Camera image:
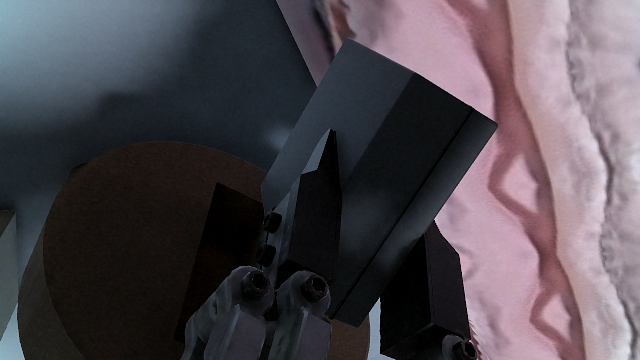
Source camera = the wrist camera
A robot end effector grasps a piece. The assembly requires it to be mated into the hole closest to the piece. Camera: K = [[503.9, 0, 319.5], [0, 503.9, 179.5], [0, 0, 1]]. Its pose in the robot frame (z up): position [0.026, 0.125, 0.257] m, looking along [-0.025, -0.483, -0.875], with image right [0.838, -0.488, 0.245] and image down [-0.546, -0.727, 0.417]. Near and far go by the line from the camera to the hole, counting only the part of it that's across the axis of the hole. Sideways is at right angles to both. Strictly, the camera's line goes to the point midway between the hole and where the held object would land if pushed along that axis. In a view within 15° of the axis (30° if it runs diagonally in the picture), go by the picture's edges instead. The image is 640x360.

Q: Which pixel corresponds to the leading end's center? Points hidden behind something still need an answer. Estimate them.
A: (300, 245)

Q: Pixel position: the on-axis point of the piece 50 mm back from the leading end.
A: (375, 125)

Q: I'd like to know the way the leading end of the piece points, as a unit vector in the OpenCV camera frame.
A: [-0.51, 0.83, 0.24]

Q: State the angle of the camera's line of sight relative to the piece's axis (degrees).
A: 68 deg

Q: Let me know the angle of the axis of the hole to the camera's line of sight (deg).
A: 46 deg

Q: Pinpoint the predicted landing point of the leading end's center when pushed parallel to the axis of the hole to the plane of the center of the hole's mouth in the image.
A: (262, 288)

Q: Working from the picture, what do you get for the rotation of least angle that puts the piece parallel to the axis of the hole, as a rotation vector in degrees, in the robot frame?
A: [9, -16, 1]

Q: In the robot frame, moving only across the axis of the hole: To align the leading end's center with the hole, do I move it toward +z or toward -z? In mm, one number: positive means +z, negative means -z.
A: -7.6

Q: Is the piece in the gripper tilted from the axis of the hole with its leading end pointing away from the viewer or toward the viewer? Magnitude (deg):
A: Toward, 17 deg

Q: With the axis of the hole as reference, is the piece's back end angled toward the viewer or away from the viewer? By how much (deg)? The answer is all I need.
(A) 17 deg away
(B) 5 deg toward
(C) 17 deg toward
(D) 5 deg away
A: A

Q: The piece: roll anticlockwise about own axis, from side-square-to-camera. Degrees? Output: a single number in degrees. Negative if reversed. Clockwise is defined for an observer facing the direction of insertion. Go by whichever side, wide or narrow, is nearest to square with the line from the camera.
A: 21

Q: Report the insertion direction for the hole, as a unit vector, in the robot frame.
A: [-0.83, -0.47, -0.31]

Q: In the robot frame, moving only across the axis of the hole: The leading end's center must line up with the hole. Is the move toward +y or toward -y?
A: +y

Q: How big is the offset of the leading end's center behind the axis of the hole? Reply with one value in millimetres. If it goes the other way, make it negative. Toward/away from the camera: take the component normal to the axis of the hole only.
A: -0.6
